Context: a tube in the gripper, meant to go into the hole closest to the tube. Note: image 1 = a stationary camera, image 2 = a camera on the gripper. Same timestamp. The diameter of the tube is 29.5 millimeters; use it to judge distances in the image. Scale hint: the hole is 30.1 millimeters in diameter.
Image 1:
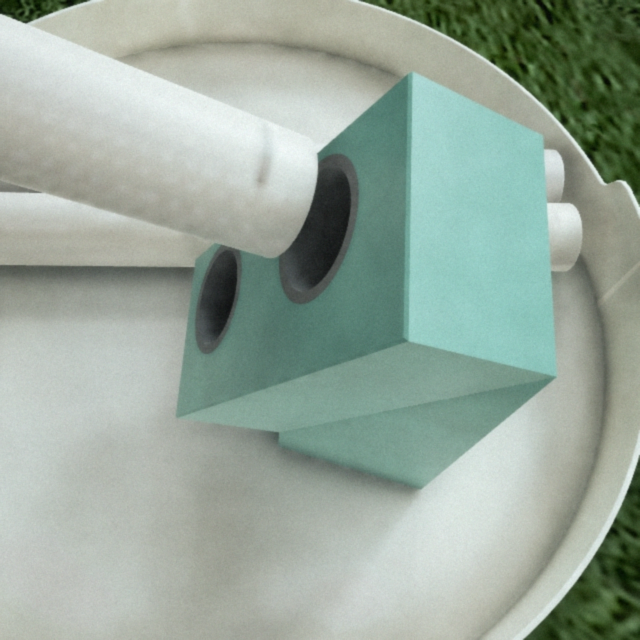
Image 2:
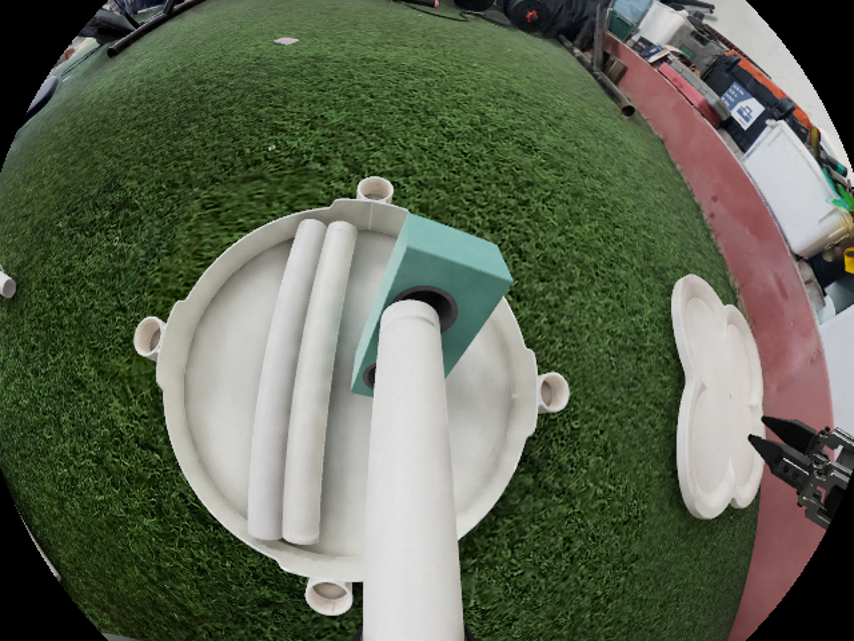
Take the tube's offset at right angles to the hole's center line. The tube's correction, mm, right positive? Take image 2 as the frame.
7 mm
